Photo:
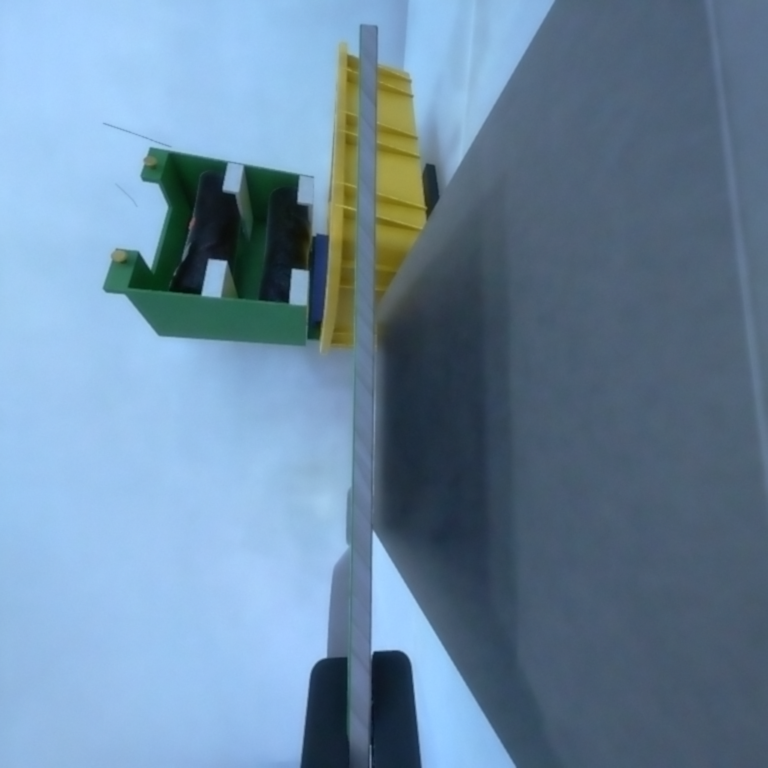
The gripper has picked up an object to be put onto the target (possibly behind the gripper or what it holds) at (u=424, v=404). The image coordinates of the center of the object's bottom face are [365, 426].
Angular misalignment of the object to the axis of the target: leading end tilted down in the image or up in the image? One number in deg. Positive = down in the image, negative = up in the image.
-1

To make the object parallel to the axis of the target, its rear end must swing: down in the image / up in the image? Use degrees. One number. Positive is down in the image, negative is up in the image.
-1

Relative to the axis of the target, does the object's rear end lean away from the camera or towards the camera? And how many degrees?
away, 9°

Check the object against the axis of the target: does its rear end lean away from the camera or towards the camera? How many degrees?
away, 9°

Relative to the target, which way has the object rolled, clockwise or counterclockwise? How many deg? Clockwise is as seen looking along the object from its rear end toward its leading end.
clockwise, 1°

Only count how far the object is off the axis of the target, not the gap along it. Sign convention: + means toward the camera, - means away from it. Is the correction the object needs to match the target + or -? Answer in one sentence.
The correction is +.

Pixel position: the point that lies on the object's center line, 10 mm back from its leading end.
[346, 426]

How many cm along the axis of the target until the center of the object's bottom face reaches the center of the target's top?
2.58 cm

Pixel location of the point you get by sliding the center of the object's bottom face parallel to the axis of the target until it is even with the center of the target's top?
[412, 427]
